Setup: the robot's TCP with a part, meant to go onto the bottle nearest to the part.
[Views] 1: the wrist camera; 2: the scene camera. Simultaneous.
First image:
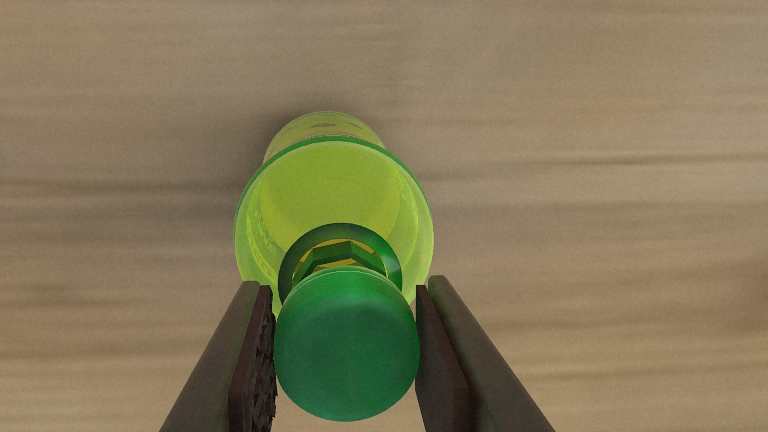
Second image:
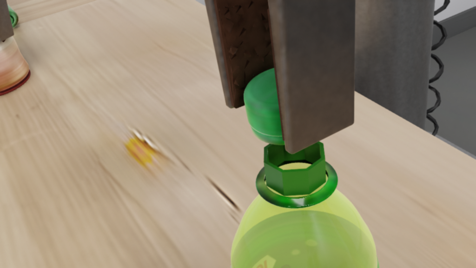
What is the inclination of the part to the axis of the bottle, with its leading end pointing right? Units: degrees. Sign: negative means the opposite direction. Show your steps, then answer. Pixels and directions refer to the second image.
Leading end at (290, 119)
10 mm back along its center line: (285, 97)
If it were straight, that would be at (288, 96)
The difference has a component of 2.4 px left
At about 2.82 px/mm, that's 2.4 / 2.82 = 0.9 mm
Its tail end leans asin(0.9 / 10) = 5° that way, so its leading end points right
Final answer: +5
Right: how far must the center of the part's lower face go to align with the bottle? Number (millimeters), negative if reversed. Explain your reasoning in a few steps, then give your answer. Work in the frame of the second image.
Leading end at (290, 119), bottle at (293, 152)
Gap along the axis ≈ 15.1 mm
Pushed straight on, it lands at (292, 152)
Its miss has a component of 1.0 px left
Scale that way ≈ 2.63 px/mm
Offset = 1.0 / 2.63 = 0.4 mm
Final answer: +0.4
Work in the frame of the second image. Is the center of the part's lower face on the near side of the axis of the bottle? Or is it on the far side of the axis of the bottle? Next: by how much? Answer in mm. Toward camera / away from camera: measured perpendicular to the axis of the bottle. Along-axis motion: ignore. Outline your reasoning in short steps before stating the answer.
The second image: leading end at (290, 119), bottle at (293, 152)
The first image: leading end at (345, 326), bottle at (342, 301)
Let g be the gap along the axis, d the offset away from the second image's camera, and s the offset to the right in the second image
s ≈ -0.4 mm
In the second image it looks 12.0 mm out along the axis: 0.8 g + 0.6 d = 12.0
In the first image it looks 5.5 mm out along the axis: 0.34 g - 0.59 d - 0.73 s = 5.5
Solving: g = 15.1 mm, d = -0.1 mm
Final answer: Near side, 0.1 mm
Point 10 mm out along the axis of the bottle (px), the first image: (344, 316)
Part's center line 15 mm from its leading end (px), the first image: (347, 361)
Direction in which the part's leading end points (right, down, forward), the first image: [-0.09, -0.31, 0.95]
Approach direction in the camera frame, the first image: [-0.10, -0.22, 0.97]
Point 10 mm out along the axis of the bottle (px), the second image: (292, 130)
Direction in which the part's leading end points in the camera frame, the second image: [0.21, 0.78, 0.59]
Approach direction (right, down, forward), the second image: [0.12, 0.82, 0.56]
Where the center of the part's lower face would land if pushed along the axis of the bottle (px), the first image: (342, 303)
